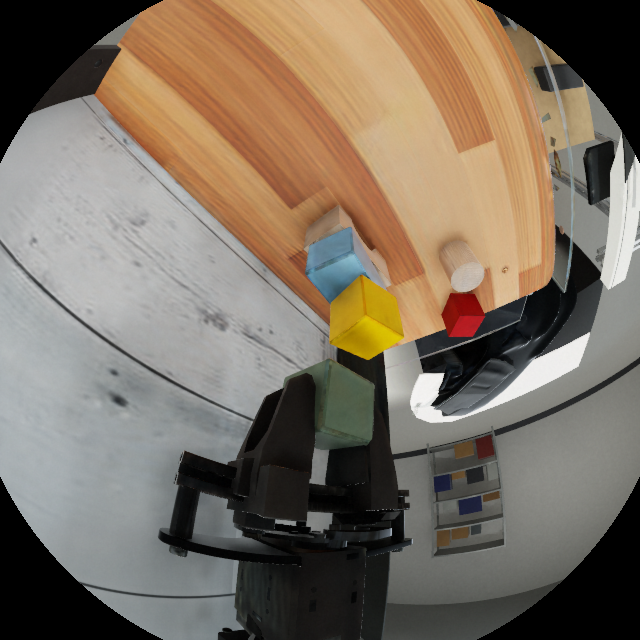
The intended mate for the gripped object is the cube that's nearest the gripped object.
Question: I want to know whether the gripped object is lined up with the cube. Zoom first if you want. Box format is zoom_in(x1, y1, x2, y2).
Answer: zoom_in(240, 240, 470, 470)
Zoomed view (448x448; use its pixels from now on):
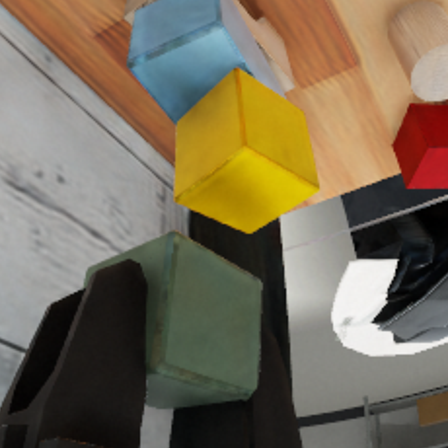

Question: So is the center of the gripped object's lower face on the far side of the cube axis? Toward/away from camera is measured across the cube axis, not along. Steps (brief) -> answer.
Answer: Leading end at (173, 272), cube at (247, 197)
Gap along the axis ≈ 22.3 mm
Pushed straight on, it lands at (175, 194)
Its miss has a component of 5.3 px towards the camera
Scale that way ≈ 2.28 px/mm
Offset = 5.3 / 2.28 = 2.3 mm
Final answer: no

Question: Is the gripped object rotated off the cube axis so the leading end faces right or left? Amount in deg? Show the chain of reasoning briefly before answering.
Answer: Leading end at (173, 272)
20 mm back along its center line: (163, 355)
If it were straight, that would be at (170, 356)
The difference has a component of 7.2 px left
At about 4.74 px/mm, that's 7.2 / 4.74 = 1.5 mm
Its rear end leans asin(1.5 / 20) = 4° that way, so its leading end points right
Final answer: 4 deg right

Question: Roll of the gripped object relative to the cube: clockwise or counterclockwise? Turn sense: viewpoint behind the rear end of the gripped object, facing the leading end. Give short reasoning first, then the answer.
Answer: Across its leading end, its midline runs from (125, 247) to (215, 294)
Matched to the cube, that would run from (119, 250) to (221, 292)
So it's rolled about 8° clockwise
Final answer: clockwise

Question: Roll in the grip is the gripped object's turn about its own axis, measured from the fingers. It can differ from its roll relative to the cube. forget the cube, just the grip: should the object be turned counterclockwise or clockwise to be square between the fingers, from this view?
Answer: counterclockwise

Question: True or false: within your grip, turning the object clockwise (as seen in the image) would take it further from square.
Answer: True

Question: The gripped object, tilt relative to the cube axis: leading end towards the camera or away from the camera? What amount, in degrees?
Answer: 0 deg

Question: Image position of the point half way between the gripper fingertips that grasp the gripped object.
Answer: (167, 310)

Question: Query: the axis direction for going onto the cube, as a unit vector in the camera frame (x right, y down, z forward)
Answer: [0.05, -0.76, 0.65]

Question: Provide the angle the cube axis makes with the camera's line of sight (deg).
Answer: 55
